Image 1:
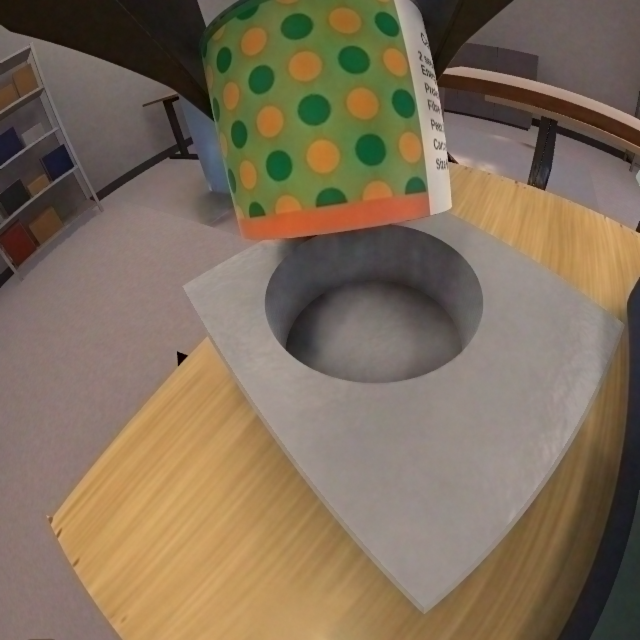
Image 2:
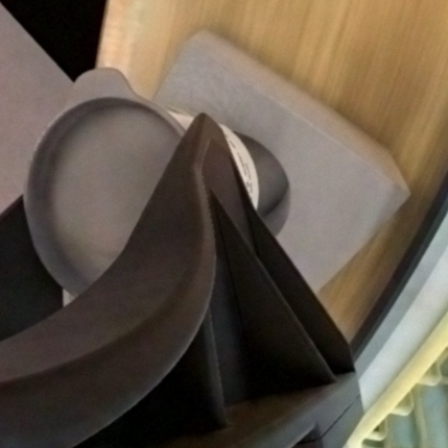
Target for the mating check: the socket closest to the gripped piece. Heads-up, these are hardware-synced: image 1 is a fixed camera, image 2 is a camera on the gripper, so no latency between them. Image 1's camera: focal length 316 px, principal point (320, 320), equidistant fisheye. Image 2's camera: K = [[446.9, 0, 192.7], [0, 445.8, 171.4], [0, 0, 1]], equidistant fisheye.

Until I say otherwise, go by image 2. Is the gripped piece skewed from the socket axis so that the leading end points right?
yes
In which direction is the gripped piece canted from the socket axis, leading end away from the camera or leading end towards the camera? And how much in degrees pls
away, 17°
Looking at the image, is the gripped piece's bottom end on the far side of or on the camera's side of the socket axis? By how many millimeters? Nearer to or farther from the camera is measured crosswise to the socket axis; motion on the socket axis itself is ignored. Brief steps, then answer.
Image 2: leading end at (184, 190), socket at (217, 198)
Image 1: leading end at (345, 215), socket at (373, 284)
Let g be the gap along the axis, d the offset away from image 2's camera, and s the offset to the right in image 2
s ≈ -13.8 mm
In image 2 it looks 0.7 mm out along the axis: 0.5 g + 0.87 d + 0.06 s = 0.7
In image 1 it looks 20.1 mm out along the axis: 0.72 g - 0.57 d - 0.39 s = 20.1
Solving: g = 15.0 mm, d = -6.9 mm
Final answer: camera's side, 6.9 mm
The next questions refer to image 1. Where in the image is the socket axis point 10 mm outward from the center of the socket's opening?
(373, 256)
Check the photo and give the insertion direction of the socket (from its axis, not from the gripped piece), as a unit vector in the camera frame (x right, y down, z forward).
[0.13, 0.64, 0.76]
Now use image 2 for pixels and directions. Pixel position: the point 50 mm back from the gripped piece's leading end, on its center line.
(115, 202)
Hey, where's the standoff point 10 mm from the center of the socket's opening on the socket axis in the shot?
(213, 209)
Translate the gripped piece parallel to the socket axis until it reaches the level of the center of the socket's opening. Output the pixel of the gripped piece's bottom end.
(191, 173)
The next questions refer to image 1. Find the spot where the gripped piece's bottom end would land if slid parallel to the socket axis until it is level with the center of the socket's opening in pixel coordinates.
(349, 255)
